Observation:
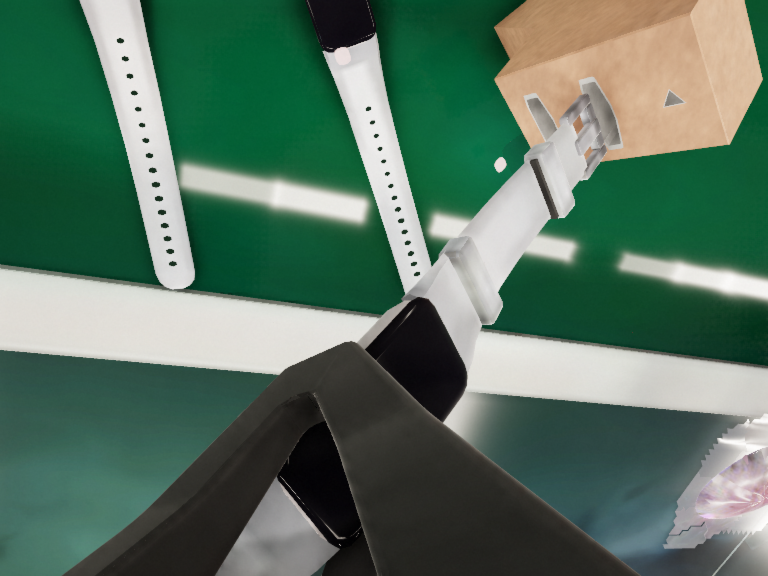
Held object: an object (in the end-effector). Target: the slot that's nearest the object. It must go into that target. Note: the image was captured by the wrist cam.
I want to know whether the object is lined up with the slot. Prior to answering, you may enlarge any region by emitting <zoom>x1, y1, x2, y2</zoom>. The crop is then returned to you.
<zoom>440, 20, 760, 340</zoom>
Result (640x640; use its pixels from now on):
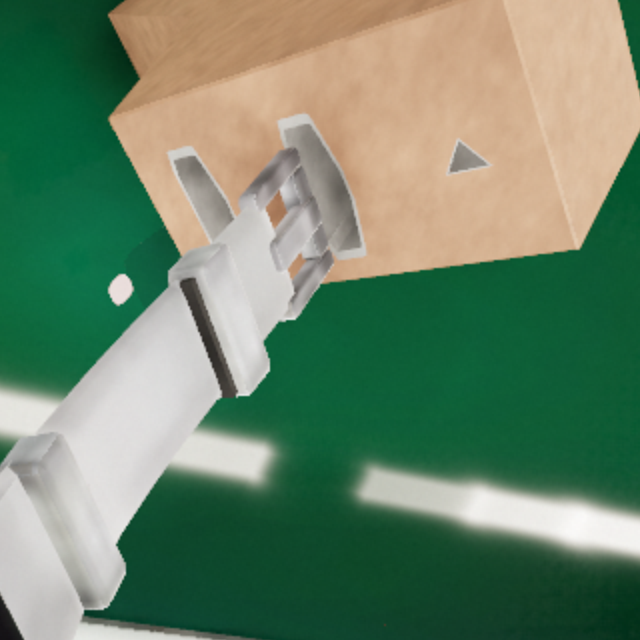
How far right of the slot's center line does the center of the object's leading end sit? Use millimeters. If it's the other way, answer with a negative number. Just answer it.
-0.4
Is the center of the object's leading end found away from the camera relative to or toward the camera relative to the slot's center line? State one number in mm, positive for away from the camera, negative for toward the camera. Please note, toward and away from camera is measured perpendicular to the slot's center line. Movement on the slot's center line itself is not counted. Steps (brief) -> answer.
Leading end at x=312, y=206, slot at x=326, y=189
Gap along the axis ≈ 5.3 mm
Pushed straight in, it lands at x=326, y=185
Its miss has a component of 3.7 px toward the camera
Scale that way ≈ 5.33 px/mm
Offset = 3.7 / 5.33 = 0.7 mm
Final answer: -0.7
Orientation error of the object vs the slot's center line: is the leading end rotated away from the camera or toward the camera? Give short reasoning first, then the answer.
If it were straight, the object would be seen about 43° from end-on
It's seen about 30° from end-on
Its tail end leans 43 - 30 = 13° toward the camera, so its leading end points away from the camera
Final answer: Away
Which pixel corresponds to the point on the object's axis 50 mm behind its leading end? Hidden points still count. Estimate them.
x=172, y=369
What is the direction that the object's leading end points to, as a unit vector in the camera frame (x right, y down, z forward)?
[0.59, -0.60, 0.54]
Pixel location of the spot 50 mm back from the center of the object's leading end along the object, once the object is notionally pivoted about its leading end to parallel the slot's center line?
x=161, y=432
